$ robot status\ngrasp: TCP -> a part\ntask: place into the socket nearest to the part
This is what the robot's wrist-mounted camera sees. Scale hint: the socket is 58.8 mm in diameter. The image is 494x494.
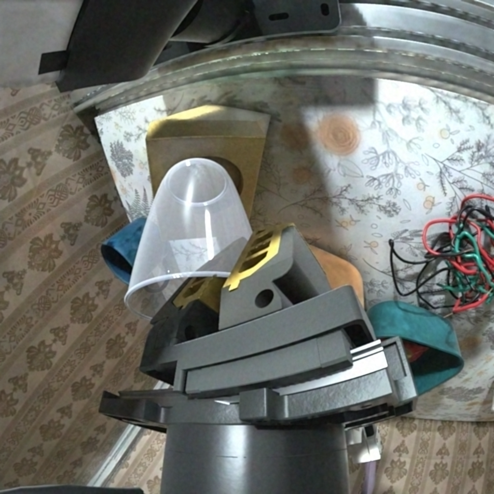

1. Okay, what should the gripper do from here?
Tilt the part's back end 4 deg to the right and 6 deg toward the viewer, pivoting on its leading end. Shift the part 7.5 mm to the right and 9.0 mm away from the viewer. Then push it straight in.
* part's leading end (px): [197, 183]
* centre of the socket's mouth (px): [207, 187]
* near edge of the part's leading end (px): [193, 157]
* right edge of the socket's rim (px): [243, 183]
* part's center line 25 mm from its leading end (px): [197, 207]
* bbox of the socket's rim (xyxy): [170, 156, 243, 214]
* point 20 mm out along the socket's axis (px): [209, 204]
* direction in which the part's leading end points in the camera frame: [-0.13, -0.85, 0.52]
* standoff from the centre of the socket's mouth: 4.2 mm
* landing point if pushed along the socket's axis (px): [196, 179]
